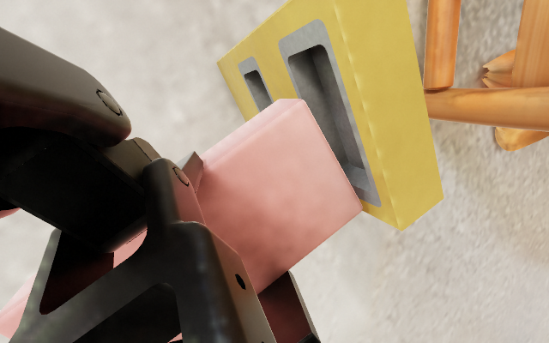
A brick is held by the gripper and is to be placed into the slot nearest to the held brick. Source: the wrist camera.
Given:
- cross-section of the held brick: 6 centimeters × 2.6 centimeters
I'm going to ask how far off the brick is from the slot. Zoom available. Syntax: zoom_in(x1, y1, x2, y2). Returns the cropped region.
zoom_in(130, 0, 430, 300)
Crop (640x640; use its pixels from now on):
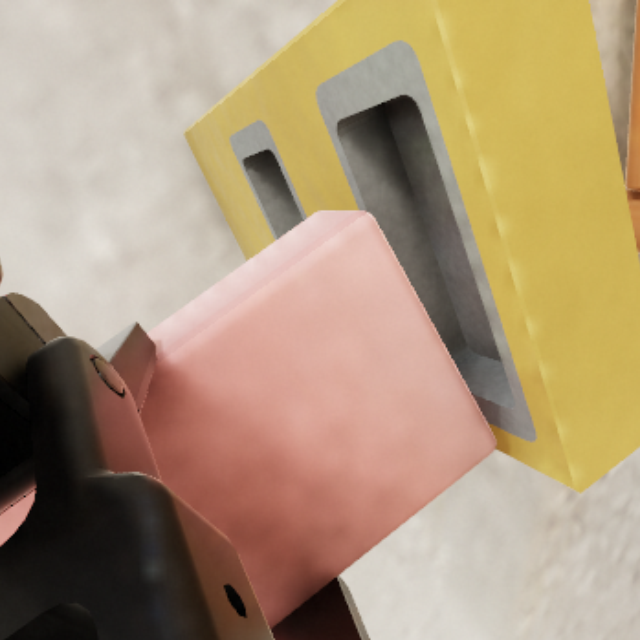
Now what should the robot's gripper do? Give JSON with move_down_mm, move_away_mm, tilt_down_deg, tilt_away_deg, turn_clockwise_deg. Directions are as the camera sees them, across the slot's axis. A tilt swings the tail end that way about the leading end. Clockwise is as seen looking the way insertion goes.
{"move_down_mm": -9.6, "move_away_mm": -6.5, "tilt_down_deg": -5, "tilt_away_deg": -8, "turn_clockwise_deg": 1}
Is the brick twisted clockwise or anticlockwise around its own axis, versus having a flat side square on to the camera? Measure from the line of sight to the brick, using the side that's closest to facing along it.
clockwise
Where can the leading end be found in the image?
(414, 326)
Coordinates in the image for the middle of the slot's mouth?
(424, 266)
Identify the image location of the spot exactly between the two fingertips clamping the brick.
(203, 488)
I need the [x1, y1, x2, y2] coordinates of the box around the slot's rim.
[332, 90, 518, 412]
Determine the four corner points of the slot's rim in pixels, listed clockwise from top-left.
(332, 122), (413, 90), (518, 412), (431, 376)
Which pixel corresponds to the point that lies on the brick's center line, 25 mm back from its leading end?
(321, 397)
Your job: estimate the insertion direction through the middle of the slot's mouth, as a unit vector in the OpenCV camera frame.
[0.83, -0.51, 0.23]
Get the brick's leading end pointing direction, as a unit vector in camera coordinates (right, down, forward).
[0.80, -0.60, 0.10]
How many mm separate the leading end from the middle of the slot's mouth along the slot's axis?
6.0 mm
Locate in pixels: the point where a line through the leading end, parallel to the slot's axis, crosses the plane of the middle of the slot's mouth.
(436, 313)
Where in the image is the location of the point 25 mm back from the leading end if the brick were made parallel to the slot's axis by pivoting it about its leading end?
(317, 387)
